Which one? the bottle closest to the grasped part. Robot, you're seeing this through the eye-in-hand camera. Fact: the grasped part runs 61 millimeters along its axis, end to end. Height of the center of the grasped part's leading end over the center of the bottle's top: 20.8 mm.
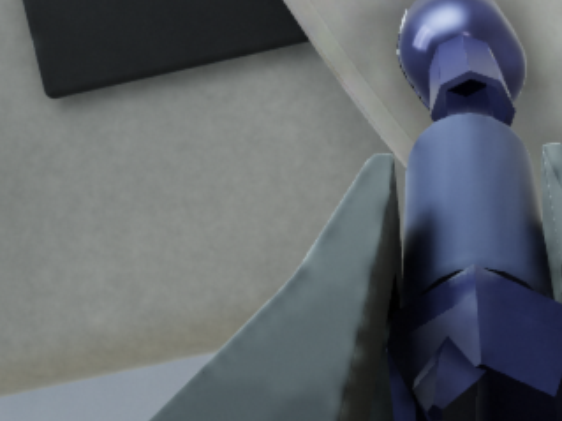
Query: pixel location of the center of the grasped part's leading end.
[469, 171]
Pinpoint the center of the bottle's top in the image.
[472, 112]
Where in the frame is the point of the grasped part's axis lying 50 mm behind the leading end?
[484, 398]
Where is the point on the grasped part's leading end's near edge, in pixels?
[460, 112]
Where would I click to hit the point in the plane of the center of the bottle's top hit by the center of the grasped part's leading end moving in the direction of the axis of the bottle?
[464, 133]
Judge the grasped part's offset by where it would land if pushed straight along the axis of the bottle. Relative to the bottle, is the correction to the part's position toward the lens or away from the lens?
Toward the lens
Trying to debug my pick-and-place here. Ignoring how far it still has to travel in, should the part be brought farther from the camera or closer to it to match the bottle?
Closer
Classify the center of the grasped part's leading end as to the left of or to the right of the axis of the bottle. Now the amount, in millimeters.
Left, 2.0 mm
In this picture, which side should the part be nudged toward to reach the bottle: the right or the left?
It should be nudged toward the right.
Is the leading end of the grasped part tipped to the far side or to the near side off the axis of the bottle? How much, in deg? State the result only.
Near side, 8°
